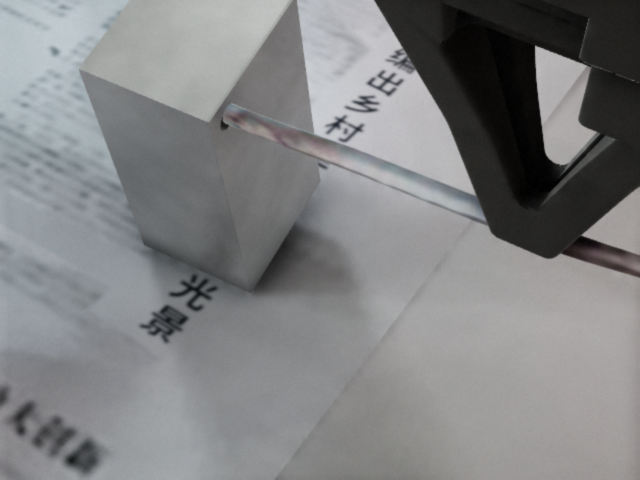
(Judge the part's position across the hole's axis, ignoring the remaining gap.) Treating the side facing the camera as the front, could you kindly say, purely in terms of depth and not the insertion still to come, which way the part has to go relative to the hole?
Toward the back
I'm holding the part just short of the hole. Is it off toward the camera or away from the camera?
It's off toward the camera.
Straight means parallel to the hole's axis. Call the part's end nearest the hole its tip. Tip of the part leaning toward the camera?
No
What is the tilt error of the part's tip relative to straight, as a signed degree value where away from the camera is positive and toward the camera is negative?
+3°
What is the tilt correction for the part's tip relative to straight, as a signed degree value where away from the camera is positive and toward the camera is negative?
-3°
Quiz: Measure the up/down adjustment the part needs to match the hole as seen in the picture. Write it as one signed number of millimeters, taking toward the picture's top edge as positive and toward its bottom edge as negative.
-1 mm
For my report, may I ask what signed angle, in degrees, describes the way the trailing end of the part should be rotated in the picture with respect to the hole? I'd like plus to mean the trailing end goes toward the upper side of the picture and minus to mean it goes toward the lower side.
-2°
